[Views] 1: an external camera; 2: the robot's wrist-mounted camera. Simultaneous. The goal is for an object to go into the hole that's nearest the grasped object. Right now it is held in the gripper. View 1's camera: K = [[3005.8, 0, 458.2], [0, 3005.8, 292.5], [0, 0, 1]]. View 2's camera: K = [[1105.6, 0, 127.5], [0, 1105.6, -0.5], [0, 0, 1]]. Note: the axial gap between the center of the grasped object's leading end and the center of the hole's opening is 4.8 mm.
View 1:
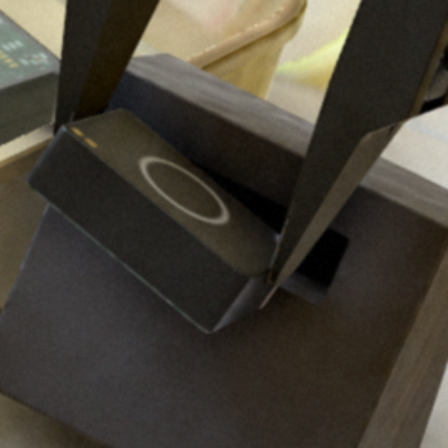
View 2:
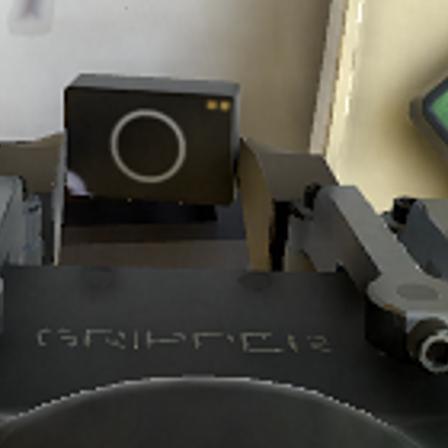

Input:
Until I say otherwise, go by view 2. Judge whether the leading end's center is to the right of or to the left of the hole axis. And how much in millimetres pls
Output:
5 mm right

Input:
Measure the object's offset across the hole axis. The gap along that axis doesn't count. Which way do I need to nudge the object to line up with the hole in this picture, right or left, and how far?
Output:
Left, 5 mm

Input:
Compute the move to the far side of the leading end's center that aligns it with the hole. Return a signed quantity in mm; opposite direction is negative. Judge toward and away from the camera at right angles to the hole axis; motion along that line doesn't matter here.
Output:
0

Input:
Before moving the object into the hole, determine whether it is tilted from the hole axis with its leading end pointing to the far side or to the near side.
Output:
Near side

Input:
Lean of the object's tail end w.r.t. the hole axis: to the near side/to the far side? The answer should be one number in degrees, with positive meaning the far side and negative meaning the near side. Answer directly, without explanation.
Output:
4

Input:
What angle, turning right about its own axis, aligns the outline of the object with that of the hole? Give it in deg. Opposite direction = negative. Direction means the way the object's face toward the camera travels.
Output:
13

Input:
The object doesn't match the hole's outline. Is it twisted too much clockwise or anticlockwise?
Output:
clockwise

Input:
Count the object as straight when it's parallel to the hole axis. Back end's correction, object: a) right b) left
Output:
b

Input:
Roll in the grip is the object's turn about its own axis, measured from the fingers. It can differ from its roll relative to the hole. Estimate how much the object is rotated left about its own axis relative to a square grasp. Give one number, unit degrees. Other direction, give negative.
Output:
13
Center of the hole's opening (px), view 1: (230, 221)
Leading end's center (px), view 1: (194, 206)
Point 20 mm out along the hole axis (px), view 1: (189, 233)
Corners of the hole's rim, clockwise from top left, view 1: (141, 135), (350, 238), (320, 306), (112, 203)
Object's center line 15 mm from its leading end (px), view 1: (156, 221)
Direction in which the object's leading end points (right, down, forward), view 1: [0.28, -0.17, 0.94]
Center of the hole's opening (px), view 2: (130, 212)
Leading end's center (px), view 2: (152, 191)
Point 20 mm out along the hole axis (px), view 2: (127, 125)
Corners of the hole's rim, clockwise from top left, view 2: (46, 202), (213, 197), (218, 221), (43, 227)
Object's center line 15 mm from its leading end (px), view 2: (152, 124)
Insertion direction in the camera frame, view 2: [0.03, 0.96, 0.27]
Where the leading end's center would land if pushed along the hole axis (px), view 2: (153, 212)
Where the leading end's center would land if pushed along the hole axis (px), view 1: (204, 204)
